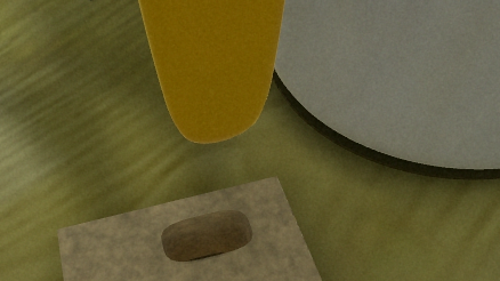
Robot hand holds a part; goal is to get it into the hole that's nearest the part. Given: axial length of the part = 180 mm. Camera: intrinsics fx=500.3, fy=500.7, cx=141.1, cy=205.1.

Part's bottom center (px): (218, 133)
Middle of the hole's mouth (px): (206, 235)
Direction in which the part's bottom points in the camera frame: [0.16, 0.54, 0.83]
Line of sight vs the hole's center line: 27°
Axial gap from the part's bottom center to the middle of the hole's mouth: 32.7 mm
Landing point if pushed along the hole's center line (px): (217, 215)
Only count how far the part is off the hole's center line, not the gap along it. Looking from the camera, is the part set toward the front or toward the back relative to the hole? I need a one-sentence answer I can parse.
It is set toward the back.
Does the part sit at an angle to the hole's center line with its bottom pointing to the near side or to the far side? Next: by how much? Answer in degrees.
2° to the near side
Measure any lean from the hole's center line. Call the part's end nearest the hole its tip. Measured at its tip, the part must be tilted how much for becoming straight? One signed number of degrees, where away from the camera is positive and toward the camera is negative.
+2°
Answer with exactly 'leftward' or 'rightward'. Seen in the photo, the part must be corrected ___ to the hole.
leftward
